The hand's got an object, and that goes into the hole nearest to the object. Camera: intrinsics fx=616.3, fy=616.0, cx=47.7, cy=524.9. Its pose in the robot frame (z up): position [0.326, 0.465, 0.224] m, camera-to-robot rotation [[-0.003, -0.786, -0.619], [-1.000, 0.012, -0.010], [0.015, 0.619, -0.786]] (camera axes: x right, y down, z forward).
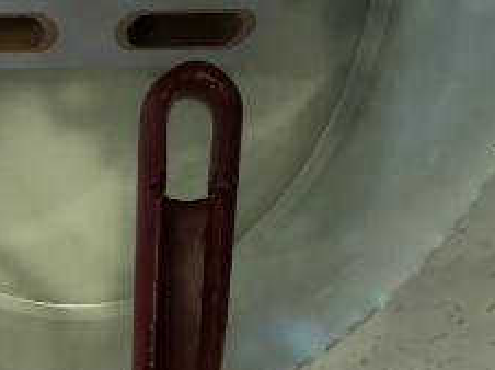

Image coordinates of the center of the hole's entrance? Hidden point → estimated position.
(183, 31)
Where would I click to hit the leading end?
(193, 63)
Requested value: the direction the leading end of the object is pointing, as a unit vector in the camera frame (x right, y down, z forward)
[0.01, -0.97, -0.23]
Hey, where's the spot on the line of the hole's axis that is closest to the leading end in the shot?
(182, 75)
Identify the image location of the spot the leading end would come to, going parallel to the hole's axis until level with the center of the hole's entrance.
(195, 16)
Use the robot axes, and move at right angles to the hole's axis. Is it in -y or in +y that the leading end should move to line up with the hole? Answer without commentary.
+y
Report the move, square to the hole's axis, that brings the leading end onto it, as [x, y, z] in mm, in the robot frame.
[-2.1, 1.1, -4.3]
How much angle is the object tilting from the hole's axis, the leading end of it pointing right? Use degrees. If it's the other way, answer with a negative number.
1
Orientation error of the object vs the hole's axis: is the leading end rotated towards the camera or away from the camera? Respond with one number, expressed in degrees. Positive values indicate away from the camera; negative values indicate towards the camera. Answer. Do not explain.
-1
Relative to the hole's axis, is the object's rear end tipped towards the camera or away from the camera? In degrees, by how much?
Away, 1°
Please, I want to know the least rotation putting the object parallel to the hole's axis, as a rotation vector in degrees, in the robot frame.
[1, 1, 1]
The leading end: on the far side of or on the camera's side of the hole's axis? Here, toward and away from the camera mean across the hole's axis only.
Camera's side
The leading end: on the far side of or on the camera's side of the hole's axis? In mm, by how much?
Camera's side, 4.4 mm
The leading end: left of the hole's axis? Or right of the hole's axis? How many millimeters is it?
Right, 2.1 mm
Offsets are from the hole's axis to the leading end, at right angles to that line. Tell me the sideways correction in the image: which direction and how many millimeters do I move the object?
Left, 2.1 mm
